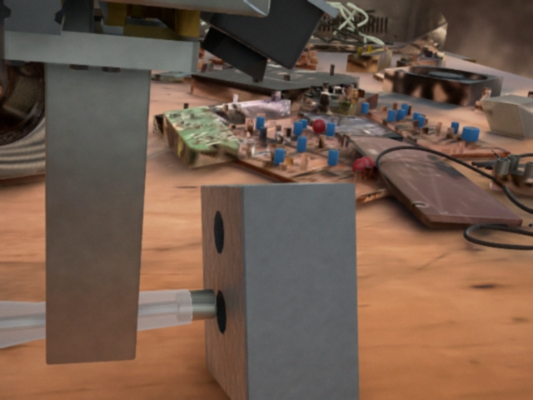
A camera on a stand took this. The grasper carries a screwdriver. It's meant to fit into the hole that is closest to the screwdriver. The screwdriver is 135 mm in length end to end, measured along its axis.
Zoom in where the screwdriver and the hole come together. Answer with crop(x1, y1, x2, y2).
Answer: crop(120, 240, 240, 360)
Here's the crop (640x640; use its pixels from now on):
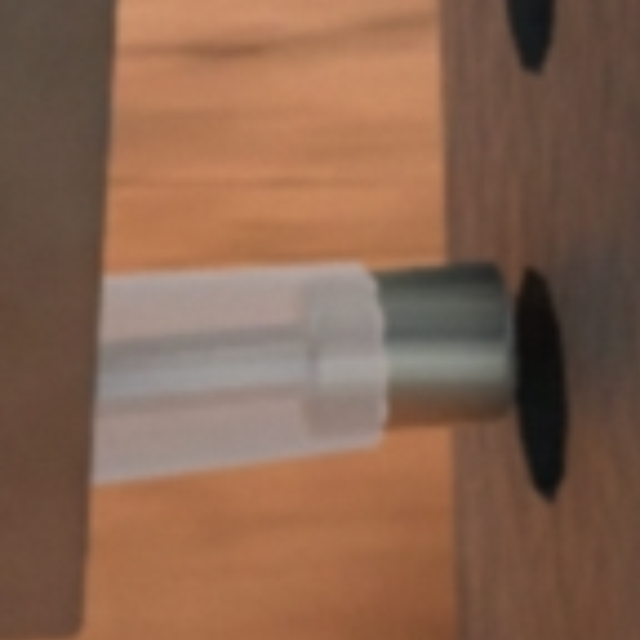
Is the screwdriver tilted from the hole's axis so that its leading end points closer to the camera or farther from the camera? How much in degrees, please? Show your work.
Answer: If it were straight, the screwdriver would be seen about 78° from end-on
It's seen about 80° from end-on
Its back end leans 80 - 78 = 2° farther from the camera, so its leading end points closer to the camera
Answer: 2° closer
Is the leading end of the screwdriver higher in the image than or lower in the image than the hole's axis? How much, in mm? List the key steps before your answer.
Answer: Leading end at [503, 340], hole at [539, 384]
Gap along the axis ≈ 2.7 mm
Pushed straight in, it lands at [551, 336]
Its miss has a component of 46.6 px up in the image
Scale that way ≈ 18.17 px/mm
Offset = 46.6 / 18.17 = 2.6 mm
Answer: 2.6 mm higher
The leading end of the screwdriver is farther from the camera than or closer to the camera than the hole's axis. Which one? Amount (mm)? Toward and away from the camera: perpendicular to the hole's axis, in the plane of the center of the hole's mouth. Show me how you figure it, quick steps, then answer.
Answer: Leading end at [503, 340], hole at [539, 384]
Gap along the axis ≈ 2.7 mm
Pushed straight in, it lands at [551, 336]
Its miss has a component of 15.3 px closer to the camera
Scale that way ≈ 4.09 px/mm
Offset = 15.3 / 4.09 = 3.7 mm
Answer: 3.7 mm closer
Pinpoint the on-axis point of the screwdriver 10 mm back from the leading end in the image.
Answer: [321, 358]
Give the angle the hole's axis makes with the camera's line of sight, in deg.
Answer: 77
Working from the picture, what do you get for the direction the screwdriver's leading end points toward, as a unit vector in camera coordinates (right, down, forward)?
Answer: [0.96, -0.05, 0.27]
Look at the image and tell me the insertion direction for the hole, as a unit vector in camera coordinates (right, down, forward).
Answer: [0.95, -0.03, 0.30]
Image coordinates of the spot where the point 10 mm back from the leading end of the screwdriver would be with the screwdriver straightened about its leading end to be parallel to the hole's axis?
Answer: [322, 356]
